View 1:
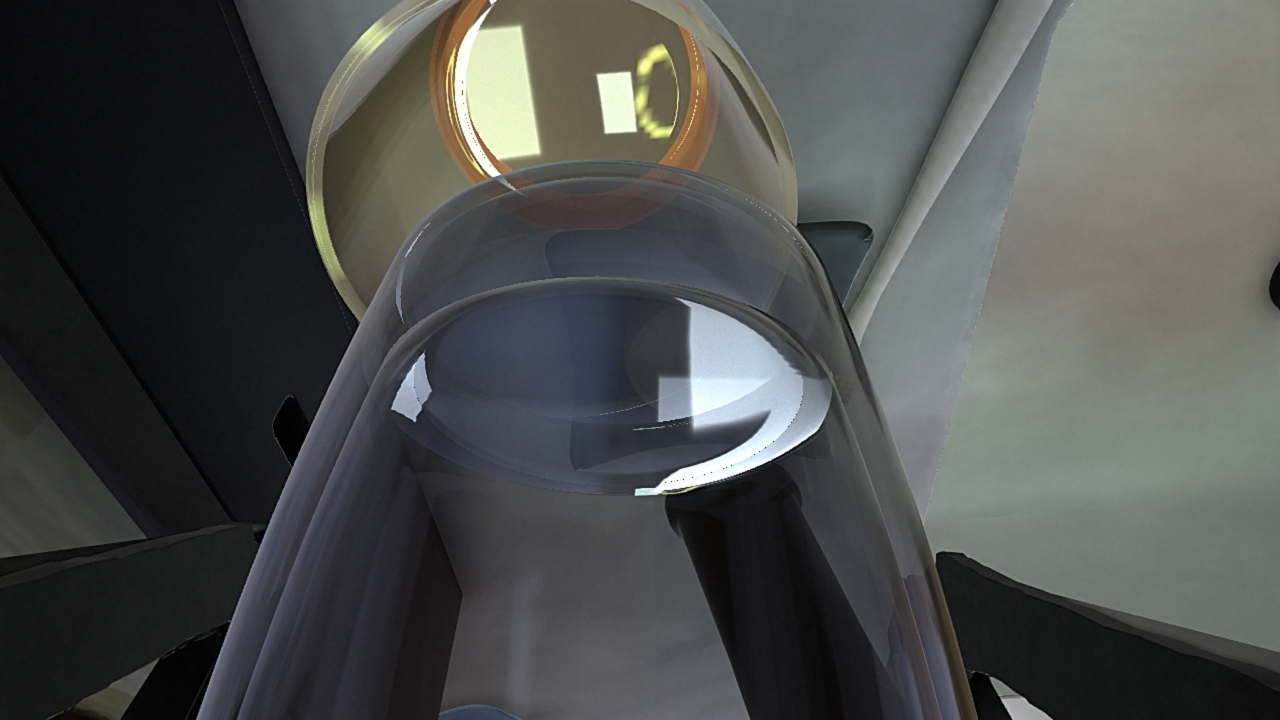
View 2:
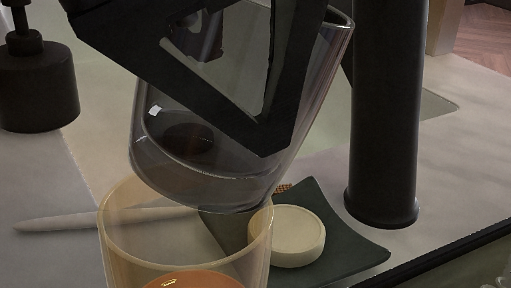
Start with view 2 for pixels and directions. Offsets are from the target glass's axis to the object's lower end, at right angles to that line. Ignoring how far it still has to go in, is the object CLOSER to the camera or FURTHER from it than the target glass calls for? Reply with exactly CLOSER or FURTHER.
FURTHER

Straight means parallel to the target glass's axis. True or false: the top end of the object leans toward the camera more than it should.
False

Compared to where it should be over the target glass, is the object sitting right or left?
right

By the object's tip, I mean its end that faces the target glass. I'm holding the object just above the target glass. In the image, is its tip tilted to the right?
No

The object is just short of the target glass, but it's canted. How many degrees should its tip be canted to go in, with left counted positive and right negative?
-18°

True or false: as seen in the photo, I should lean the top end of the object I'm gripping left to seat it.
True
